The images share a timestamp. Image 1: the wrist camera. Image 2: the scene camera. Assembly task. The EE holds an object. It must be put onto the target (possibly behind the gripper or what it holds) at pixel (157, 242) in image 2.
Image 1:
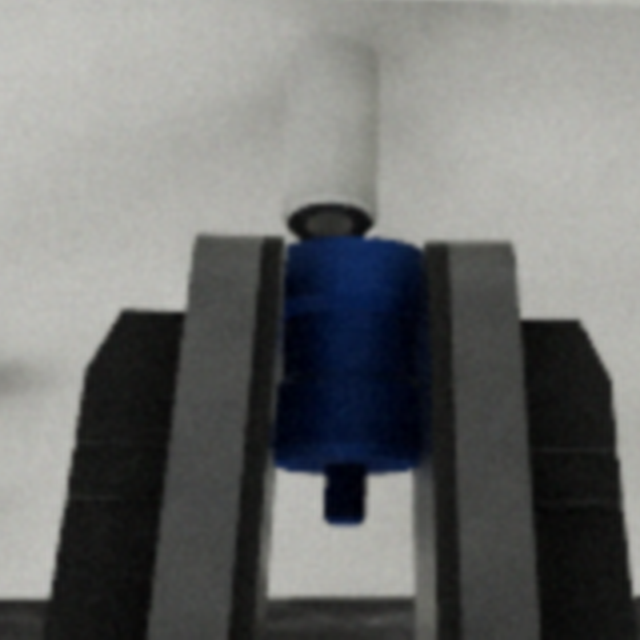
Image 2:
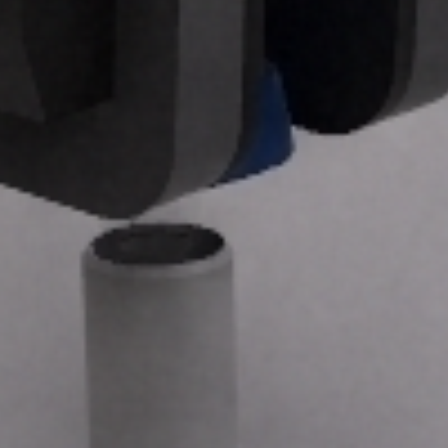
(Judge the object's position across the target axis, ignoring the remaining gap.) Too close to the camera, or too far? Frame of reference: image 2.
Too close.
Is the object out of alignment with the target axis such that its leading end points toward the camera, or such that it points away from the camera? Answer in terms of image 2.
toward
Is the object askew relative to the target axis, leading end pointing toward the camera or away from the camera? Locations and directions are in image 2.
toward
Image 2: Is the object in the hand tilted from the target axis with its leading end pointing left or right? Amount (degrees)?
right, 11°
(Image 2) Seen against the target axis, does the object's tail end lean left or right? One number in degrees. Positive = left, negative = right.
11
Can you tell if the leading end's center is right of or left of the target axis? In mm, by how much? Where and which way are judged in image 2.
right, 1.3 mm
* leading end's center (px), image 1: (353, 255)
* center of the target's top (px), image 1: (329, 225)
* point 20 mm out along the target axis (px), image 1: (322, 456)
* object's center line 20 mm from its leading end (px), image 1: (344, 516)
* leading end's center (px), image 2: (179, 179)
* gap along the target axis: 4.6 mm
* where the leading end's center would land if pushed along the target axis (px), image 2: (182, 264)
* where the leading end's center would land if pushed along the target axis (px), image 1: (354, 205)
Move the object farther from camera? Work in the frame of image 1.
Yes
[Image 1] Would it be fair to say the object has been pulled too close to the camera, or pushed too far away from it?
pulled
